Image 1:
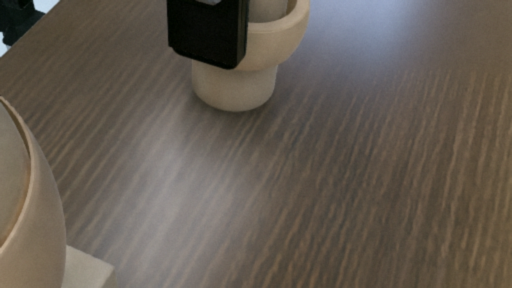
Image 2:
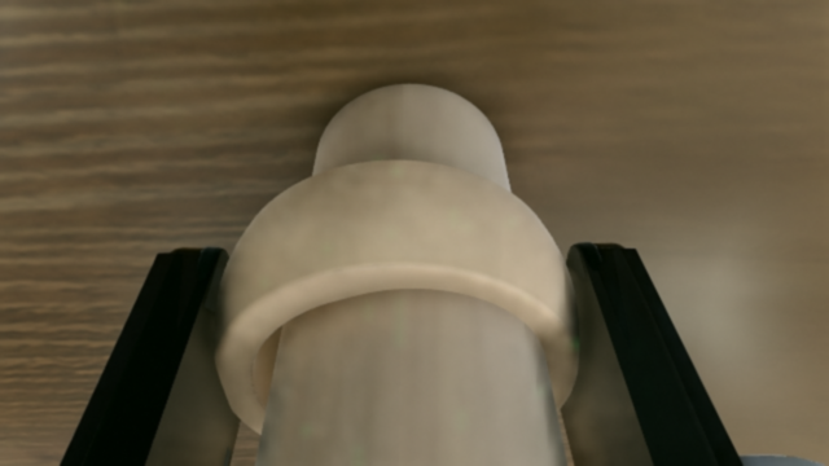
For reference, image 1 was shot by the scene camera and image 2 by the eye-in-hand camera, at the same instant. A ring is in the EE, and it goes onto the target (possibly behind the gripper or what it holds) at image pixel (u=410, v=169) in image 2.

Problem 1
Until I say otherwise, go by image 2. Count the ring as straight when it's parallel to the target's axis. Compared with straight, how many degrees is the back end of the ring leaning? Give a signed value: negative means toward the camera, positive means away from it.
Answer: +6°
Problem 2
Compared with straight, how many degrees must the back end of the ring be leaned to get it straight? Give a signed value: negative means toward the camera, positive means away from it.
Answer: -6°
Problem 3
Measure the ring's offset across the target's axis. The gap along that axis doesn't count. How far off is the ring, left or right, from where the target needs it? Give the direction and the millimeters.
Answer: 1.7 mm left
